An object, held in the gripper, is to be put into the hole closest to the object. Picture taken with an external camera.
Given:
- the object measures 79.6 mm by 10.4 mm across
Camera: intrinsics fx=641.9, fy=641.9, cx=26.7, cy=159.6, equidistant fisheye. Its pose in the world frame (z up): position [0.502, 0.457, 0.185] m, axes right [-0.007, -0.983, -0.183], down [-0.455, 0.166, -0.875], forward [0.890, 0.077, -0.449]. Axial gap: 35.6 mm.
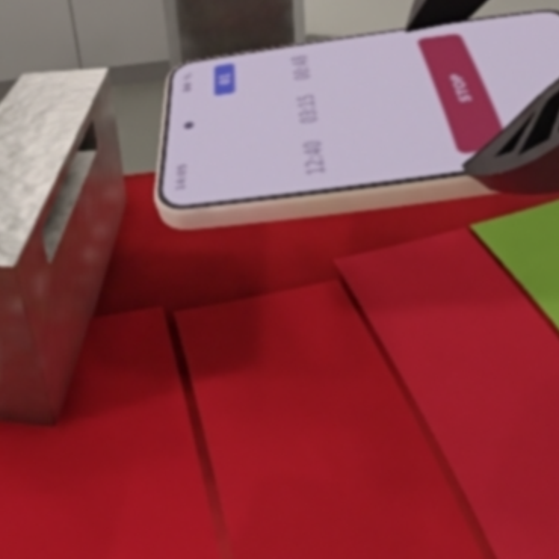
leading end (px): (163, 140)
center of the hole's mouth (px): (73, 183)
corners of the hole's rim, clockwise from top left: (92, 117), (97, 148), (48, 267), (40, 230)
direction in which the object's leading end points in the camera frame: [-0.90, 0.12, 0.42]
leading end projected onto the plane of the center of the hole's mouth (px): (68, 143)
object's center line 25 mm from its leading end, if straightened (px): (232, 138)
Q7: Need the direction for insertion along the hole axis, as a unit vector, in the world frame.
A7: [0.30, 0.96, 0.00]
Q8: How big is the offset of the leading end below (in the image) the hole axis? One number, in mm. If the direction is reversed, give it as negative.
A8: -15
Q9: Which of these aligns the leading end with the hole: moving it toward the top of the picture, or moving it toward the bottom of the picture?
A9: down
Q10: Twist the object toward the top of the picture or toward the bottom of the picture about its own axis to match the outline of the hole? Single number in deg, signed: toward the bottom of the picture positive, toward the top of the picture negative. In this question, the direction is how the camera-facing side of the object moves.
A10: -16
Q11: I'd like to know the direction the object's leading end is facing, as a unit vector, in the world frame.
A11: [0.33, 0.94, -0.13]
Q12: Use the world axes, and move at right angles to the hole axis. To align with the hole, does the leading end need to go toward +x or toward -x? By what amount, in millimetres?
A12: -x, 2 mm
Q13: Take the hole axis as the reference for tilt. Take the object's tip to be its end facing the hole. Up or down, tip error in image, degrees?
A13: Down 6°
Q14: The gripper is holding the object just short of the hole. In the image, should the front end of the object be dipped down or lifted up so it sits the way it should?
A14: up
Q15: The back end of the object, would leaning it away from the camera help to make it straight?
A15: Yes
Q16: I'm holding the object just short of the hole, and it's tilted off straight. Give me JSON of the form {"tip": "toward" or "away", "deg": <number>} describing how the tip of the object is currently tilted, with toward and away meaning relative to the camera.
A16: {"tip": "away", "deg": 6}
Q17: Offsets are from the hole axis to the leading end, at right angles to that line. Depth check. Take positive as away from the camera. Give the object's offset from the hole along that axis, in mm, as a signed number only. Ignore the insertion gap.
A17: -6
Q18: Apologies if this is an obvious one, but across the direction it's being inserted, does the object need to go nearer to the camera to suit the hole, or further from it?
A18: further
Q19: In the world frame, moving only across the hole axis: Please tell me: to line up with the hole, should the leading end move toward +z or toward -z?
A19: -z
